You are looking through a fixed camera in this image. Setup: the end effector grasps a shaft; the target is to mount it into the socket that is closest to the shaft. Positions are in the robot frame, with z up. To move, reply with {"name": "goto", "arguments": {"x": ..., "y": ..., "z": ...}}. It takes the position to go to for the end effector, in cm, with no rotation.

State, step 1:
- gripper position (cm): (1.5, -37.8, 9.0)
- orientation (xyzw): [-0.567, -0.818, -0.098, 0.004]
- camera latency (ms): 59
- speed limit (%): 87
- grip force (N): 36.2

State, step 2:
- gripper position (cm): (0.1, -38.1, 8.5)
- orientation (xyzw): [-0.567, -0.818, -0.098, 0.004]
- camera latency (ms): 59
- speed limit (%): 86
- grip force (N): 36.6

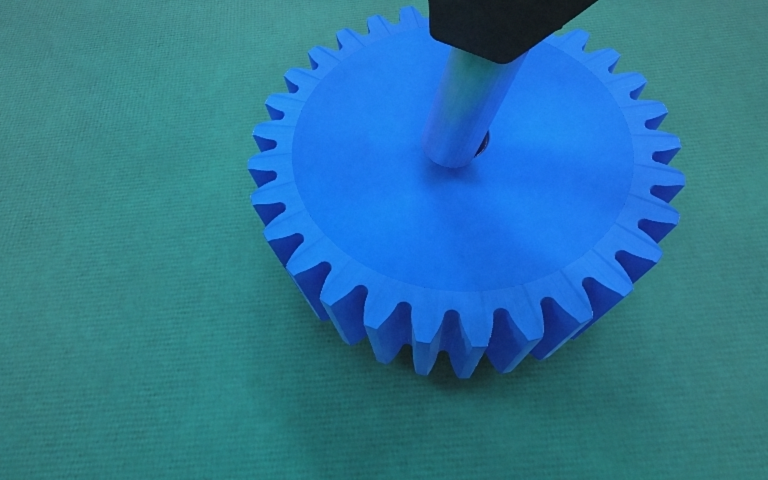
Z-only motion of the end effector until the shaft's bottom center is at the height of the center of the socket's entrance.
{"name": "goto", "arguments": {"x": 0.1, "y": -38.1, "z": 8.1}}

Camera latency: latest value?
59 ms

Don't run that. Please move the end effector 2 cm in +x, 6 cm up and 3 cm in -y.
{"name": "goto", "arguments": {"x": 2.1, "y": -41.1, "z": 14.5}}

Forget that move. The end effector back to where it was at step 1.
{"name": "goto", "arguments": {"x": 1.5, "y": -37.8, "z": 9.0}}
